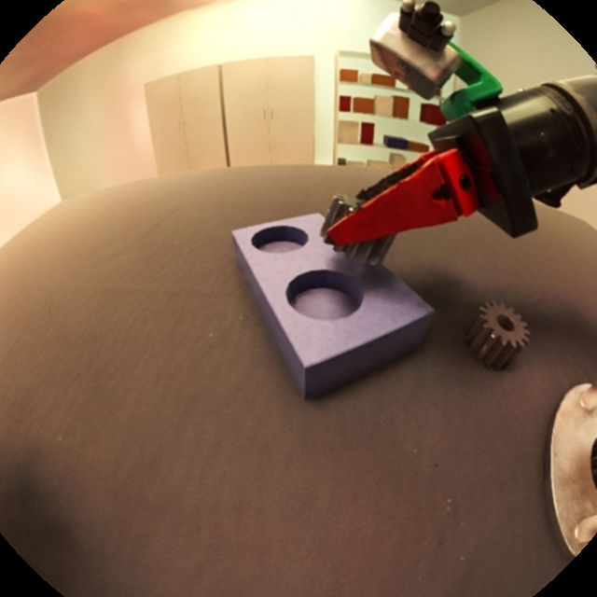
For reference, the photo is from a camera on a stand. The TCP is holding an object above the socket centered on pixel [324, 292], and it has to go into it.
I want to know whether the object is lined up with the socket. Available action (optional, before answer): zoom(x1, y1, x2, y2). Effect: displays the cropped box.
zoom(230, 210, 400, 380)
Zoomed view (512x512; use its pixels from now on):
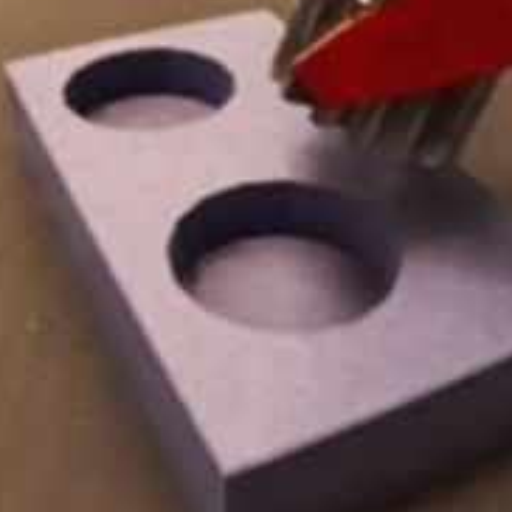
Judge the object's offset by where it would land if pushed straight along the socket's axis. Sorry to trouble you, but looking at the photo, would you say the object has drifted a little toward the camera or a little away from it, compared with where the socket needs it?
away
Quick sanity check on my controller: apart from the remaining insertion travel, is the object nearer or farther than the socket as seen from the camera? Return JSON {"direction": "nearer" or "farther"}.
{"direction": "farther"}
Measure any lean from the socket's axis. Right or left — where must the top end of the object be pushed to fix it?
It must be pushed to the left.
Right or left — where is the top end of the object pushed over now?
It is pushed over to the right.
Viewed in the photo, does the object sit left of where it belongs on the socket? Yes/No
No
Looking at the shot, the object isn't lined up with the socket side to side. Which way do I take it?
Left
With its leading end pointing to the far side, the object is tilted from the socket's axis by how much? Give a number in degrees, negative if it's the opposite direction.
-6.9
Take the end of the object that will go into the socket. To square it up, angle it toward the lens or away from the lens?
Away from the lens
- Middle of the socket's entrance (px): (284, 248)
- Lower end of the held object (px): (365, 107)
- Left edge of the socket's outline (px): (169, 236)
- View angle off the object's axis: 69.6°
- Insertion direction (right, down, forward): [0.01, 0.75, 0.66]
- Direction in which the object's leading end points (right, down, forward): [-0.31, 0.75, 0.58]
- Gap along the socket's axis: 0.016 m
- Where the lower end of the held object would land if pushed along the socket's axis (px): (357, 172)
